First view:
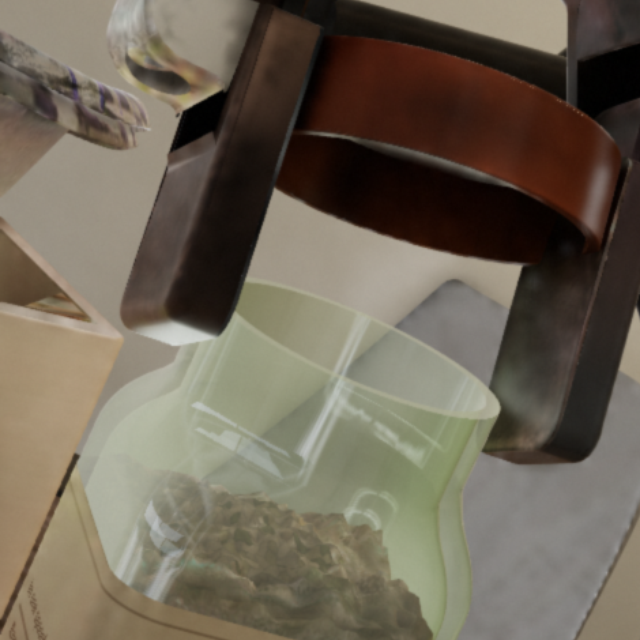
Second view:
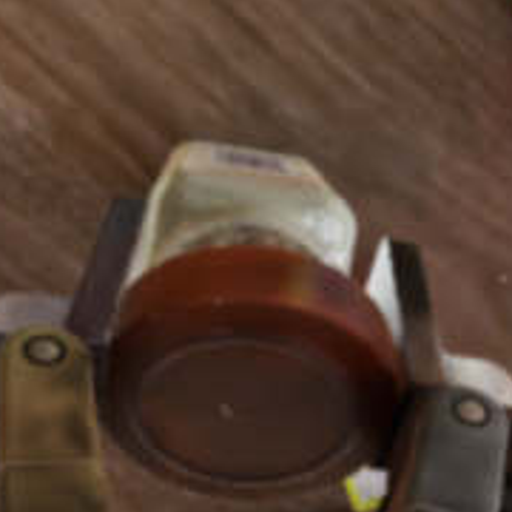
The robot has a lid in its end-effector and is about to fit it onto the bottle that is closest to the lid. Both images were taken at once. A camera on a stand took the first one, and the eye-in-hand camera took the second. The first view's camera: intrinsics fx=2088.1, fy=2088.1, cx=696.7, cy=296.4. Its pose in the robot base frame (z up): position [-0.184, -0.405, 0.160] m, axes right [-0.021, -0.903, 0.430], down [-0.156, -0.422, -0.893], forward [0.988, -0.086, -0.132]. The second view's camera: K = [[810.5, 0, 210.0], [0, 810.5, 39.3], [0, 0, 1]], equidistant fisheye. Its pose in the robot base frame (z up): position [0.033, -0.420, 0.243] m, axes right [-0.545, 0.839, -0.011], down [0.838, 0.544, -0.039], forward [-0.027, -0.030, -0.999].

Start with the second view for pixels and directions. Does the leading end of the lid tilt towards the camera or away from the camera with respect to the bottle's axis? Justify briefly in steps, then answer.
Leading end at [248, 359]
10 mm back along its center line: [245, 405]
If it were straight, that would be at [251, 382]
The difference has a component of 24.4 px away from the camera
At about 6.18 px/mm, that's 24.4 / 6.18 = 3.9 mm
Its back end leans asin(3.9 / 10) = 23° that way, so its leading end points towards the camera
Answer: towards
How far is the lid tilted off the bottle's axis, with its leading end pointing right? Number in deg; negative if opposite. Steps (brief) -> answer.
Leading end at [248, 359]
10 mm back along its center line: [245, 405]
If it were straight, that would be at [251, 382]
The difference has a component of 8.0 px left
At about 6.94 px/mm, that's 8.0 / 6.94 = 1.2 mm
Its back end leans asin(1.2 / 10) = 7° that way, so its leading end points right
Answer: 7
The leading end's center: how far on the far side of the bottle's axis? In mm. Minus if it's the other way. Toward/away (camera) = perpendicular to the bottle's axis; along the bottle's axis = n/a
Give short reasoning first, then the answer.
The second view: leading end at [248, 359], bottle at [243, 319]
The first view: leading end at [418, 202], bottle at [356, 345]
Let g be the gap along the axis, d the offset away from the second view's camera, and s the offset to the right in the second view
s ≈ 0.2 mm
In the second view it looks 6.3 mm out along the axis: 0.3 g + 0.95 d = 6.3
In the first view it looks 18.8 mm out along the axis: 0.98 g + 0.18 d - 0.13 s = 18.8
Solving: g = 19.1 mm, d = 0.6 mm
Answer: 0.6
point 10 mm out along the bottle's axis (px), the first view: [390, 272]
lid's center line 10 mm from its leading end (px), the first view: [440, 126]
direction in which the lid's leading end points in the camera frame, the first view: [-0.24, 0.94, -0.24]
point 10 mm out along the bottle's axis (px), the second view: [245, 337]
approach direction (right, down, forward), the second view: [0.01, 0.04, 1.00]
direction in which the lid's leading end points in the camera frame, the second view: [0.08, -0.37, 0.93]
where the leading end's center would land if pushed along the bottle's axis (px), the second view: [245, 322]
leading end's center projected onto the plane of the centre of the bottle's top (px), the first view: [353, 343]
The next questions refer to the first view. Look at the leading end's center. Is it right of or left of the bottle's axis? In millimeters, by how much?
left, 0.4 mm
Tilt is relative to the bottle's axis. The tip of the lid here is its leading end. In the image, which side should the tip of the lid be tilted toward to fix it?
Left
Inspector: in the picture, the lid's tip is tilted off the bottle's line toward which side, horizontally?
Right
